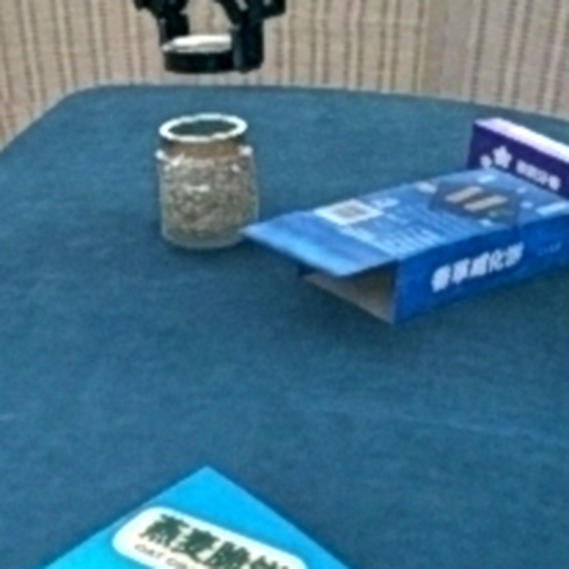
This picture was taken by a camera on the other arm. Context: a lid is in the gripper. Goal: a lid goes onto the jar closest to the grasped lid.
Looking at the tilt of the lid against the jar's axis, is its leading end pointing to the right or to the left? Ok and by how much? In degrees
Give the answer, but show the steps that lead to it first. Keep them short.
Leading end at (209, 65)
10 mm back along its center line: (209, 53)
If it were straight, that would be at (209, 53)
The difference has a component of 0.1 px to the right
At about 1.43 px/mm, that's 0.1 / 1.43 = 0.1 mm
Its tail end leans asin(0.1 / 10) = 1° that way, so its leading end points to the left
So: left, 1°
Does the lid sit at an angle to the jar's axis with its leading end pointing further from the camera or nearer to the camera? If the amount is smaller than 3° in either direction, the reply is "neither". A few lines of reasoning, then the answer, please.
If it were straight, the lid would be seen about 77° from end-on
It's seen about 77° from end-on
Its tail end leans 77 - 77 = 0°
So: neither
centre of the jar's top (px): (202, 127)
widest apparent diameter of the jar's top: 83 px
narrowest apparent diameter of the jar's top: 22 px
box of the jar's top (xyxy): [161, 116, 244, 139]
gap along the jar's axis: 52.1 mm
